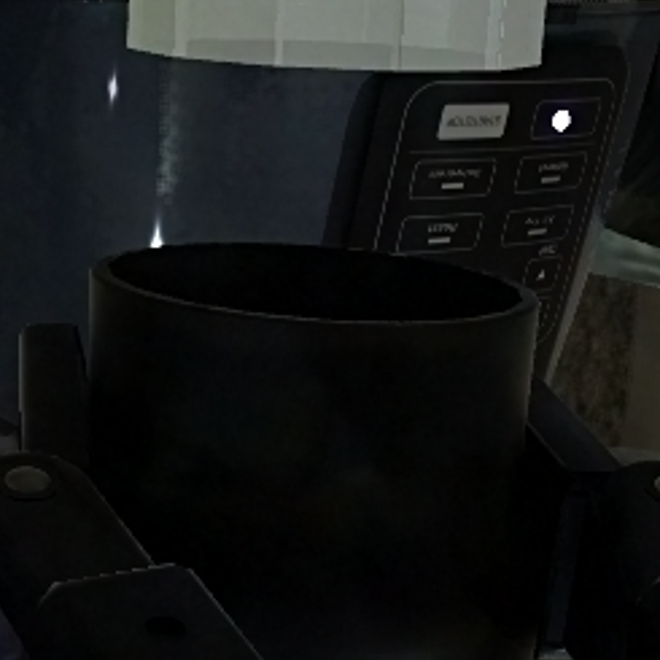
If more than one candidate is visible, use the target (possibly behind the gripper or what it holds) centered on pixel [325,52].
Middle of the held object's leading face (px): [309, 275]
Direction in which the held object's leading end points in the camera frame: [0.03, -0.99, -0.11]
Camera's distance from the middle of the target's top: 14.1 cm
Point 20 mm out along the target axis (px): [313, 240]
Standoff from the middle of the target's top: 23.8 mm
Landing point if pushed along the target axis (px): [323, 52]
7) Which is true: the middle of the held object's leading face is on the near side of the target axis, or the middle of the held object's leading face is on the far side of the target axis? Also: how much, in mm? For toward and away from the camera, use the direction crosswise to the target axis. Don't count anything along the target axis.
Unclear from this view: probably between 9.0 mm to the near side and 9.0 mm to the far side. A closer look or another angle would help.
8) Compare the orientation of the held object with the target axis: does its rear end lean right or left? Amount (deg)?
0.5 degrees right
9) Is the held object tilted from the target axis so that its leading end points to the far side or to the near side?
Far side
